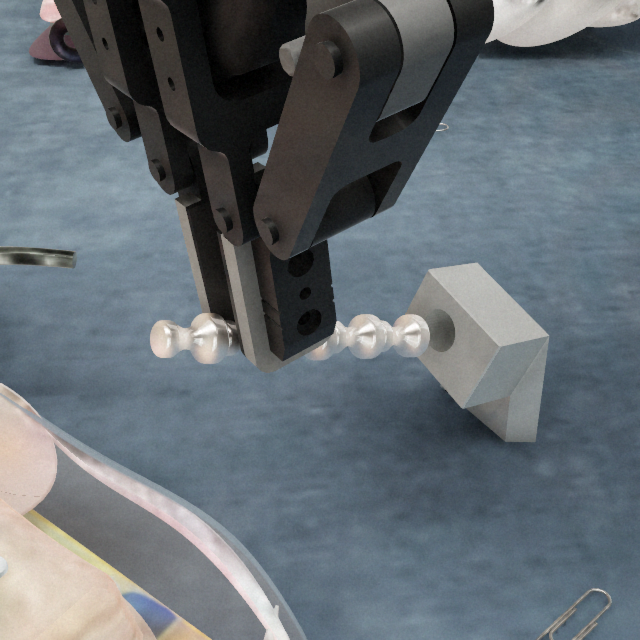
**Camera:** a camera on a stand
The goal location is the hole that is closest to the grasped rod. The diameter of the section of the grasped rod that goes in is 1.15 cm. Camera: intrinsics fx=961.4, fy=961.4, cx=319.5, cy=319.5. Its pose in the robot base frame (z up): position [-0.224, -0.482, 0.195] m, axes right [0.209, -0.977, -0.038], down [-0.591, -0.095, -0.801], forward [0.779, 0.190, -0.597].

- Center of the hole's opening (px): [439, 330]
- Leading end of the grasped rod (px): [416, 335]
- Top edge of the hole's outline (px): [435, 309]
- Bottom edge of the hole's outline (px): [443, 351]
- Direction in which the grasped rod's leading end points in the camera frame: [0.78, 0.00, 0.63]
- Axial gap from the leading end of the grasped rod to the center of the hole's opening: 12.6 mm
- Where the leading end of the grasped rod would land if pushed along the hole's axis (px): [448, 329]
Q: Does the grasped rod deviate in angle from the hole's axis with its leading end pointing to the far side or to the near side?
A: Far side
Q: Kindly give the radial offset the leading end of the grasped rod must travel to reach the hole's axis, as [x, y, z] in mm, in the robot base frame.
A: [1.5, 2.6, -1.9]
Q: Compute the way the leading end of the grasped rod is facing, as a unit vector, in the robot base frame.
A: [0.65, -0.64, -0.41]
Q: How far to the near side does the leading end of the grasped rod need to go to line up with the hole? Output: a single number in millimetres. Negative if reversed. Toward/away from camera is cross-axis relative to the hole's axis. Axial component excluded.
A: -3.6
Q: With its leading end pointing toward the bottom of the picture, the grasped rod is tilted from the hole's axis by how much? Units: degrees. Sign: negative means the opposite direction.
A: 7
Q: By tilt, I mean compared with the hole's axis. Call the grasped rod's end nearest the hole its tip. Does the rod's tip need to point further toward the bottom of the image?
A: No
